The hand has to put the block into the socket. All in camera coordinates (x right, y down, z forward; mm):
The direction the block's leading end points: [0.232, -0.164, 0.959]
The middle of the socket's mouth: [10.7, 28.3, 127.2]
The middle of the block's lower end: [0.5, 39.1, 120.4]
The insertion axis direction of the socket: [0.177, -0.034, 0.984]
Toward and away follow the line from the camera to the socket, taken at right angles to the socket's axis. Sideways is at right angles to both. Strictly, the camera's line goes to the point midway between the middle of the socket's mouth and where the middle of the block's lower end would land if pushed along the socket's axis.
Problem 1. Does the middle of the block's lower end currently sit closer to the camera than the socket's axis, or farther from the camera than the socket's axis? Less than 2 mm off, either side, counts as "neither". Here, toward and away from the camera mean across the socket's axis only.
farther
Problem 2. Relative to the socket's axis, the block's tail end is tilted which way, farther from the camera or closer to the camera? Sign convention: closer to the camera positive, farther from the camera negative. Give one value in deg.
-8
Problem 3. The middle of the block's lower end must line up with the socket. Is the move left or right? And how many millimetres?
3.9 mm right
